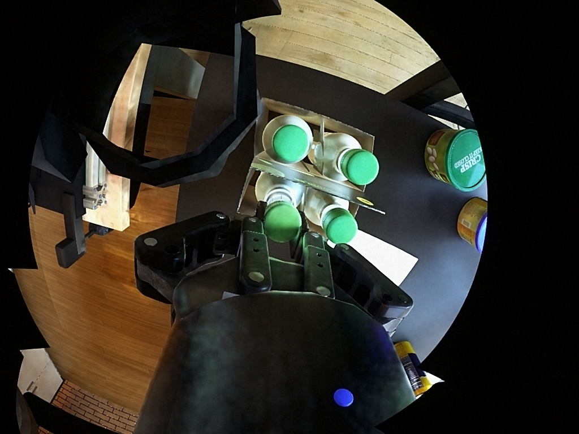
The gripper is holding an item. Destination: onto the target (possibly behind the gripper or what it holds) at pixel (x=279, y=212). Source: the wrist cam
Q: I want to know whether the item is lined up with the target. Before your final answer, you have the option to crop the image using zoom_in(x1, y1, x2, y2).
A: zoom_in(230, 160, 330, 260)
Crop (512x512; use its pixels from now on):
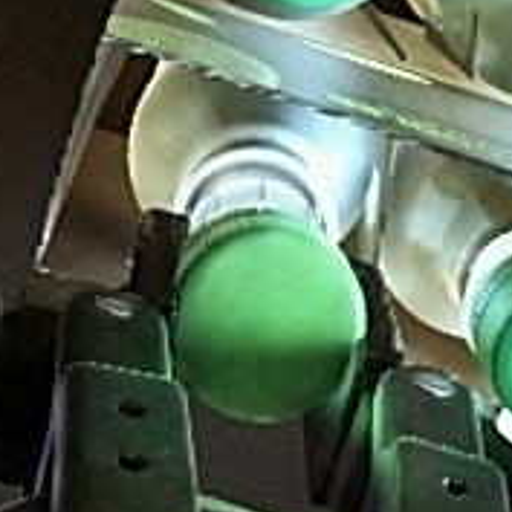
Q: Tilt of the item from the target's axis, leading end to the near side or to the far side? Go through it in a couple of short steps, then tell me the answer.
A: If it were straight, the item would be seen about 20° from end-on
It's seen about 12° from end-on
Its tail end leans 20 - 12 = 8° to the near side, so its leading end points to the far side
Answer: Far side
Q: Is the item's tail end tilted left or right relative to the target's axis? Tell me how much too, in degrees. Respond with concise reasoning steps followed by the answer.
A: Leading end at (257, 299)
10 mm back along its center line: (262, 314)
If it were straight, that would be at (258, 325)
The difference has a component of 4.7 px right
At about 7.72 px/mm, that's 4.7 / 7.72 = 0.6 mm
Its tail end leans asin(0.6 / 10) = 3° that way, so its leading end points left
Answer: Right, 3 deg
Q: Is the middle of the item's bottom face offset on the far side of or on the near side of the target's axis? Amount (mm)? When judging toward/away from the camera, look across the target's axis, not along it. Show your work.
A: Leading end at (257, 299), target at (254, 270)
Gap along the axis ≈ 7.8 mm
Pushed straight on, it lands at (257, 280)
Its miss has a component of 9.8 px to the far side
Scale that way ≈ 6.63 px/mm
Offset = 9.8 / 6.63 = 1.5 mm
Answer: Far side, 1.5 mm
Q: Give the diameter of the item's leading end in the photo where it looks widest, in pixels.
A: 189 px
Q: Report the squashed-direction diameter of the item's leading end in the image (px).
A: 183 px
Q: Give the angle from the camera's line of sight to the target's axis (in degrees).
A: 19 deg
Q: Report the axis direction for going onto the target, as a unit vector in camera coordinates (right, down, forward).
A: [-0.04, -0.34, 0.94]
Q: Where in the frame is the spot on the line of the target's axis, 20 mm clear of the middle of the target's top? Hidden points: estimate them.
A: (255, 321)
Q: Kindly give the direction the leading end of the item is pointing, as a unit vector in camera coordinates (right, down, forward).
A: [-0.10, -0.20, 0.97]
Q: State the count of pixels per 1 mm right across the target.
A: 7.0
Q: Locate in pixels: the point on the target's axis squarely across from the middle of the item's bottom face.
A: (254, 289)
